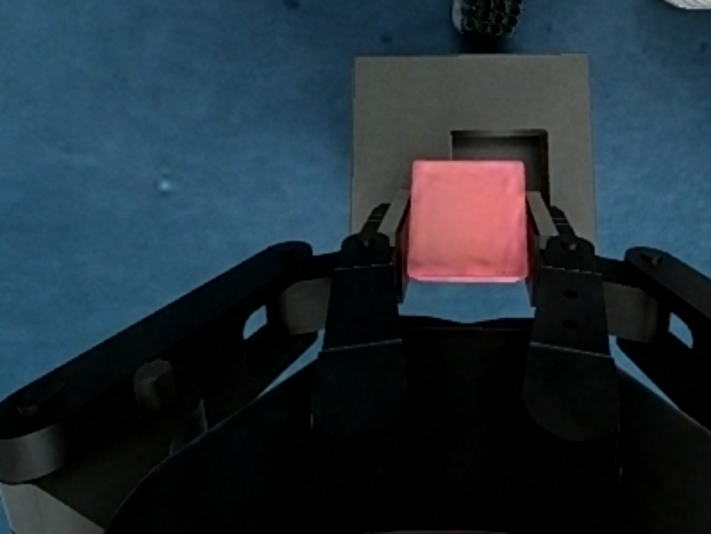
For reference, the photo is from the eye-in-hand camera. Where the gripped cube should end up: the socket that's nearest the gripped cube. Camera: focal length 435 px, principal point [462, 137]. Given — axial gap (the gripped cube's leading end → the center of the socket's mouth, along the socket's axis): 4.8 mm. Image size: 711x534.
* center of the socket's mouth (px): [499, 179]
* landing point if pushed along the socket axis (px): [467, 231]
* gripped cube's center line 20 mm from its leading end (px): [467, 224]
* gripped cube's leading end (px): [467, 232]
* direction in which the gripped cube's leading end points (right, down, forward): [0.01, 0.35, 0.94]
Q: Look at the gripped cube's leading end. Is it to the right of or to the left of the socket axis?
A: left
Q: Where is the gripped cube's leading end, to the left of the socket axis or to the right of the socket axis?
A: left
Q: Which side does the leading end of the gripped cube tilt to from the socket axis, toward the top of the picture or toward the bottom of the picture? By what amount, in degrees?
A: 13 deg down
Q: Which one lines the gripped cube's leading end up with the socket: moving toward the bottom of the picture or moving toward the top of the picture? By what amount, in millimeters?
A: 20.7 mm up
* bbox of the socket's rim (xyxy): [449, 129, 551, 230]
